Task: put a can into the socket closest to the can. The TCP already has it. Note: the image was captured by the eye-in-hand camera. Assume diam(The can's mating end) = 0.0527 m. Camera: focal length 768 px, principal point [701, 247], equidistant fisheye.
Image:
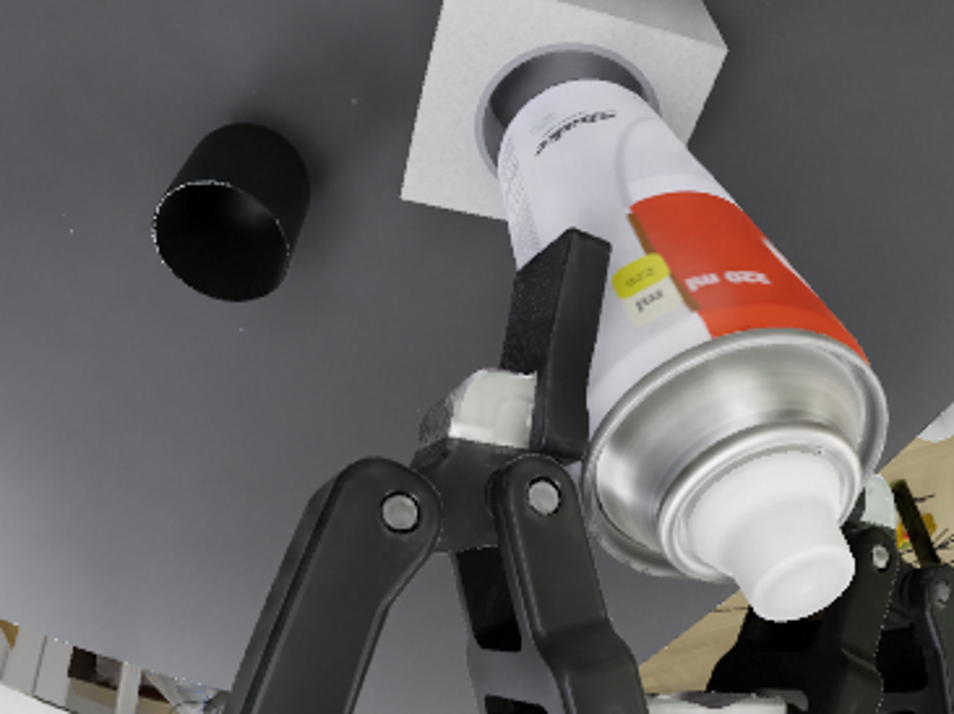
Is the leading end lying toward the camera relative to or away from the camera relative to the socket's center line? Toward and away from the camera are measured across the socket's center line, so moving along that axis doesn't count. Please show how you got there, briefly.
Leading end at [582, 159], socket at [568, 128]
Gap along the axis ≈ 7.1 mm
Pushed straight in, it lands at [581, 147]
Its miss has a component of 19.5 px away from the camera
Scale that way ≈ 2.75 px/mm
Offset = 19.5 / 2.75 = 7.1 mm
Final answer: away

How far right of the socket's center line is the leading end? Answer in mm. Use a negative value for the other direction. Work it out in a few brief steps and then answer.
Leading end at [582, 159], socket at [568, 128]
Gap along the axis ≈ 7.1 mm
Pushed straight in, it lands at [581, 147]
Its miss has a component of 11.2 px right
Scale that way ≈ 3.17 px/mm
Offset = 11.2 / 3.17 = 3.5 mm
Final answer: 3.5

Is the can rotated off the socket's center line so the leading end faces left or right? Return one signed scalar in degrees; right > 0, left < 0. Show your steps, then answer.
Leading end at [582, 159]
50 mm back along its center line: [616, 226]
If it were straight, that would be at [593, 260]
The difference has a component of 25.9 px right
At about 3.92 px/mm, that's 25.9 / 3.92 = 6.6 mm
Its back end leans asin(6.6 / 50) = 8° that way, so its leading end points left
Final answer: -8

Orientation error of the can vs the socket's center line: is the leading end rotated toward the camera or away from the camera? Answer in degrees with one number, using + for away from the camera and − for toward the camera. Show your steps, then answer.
Leading end at [582, 159]
50 mm back along its center line: [616, 226]
If it were straight, that would be at [593, 260]
The difference has a component of 28.9 px toward the camera
At about 3.1 px/mm, that's 28.9 / 3.1 = 9.3 mm
Its back end leans asin(9.3 / 50) = 11° that way, so its leading end points away from the camera
Final answer: 11

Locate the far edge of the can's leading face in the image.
[591, 233]

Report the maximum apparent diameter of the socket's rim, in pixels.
171

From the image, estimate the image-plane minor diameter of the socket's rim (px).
148

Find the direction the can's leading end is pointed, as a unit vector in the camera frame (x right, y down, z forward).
[-0.31, -0.44, 0.84]

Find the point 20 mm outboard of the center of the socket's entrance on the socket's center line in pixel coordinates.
[570, 162]

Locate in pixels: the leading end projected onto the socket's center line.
[569, 140]

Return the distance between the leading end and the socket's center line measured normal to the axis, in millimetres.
7.9
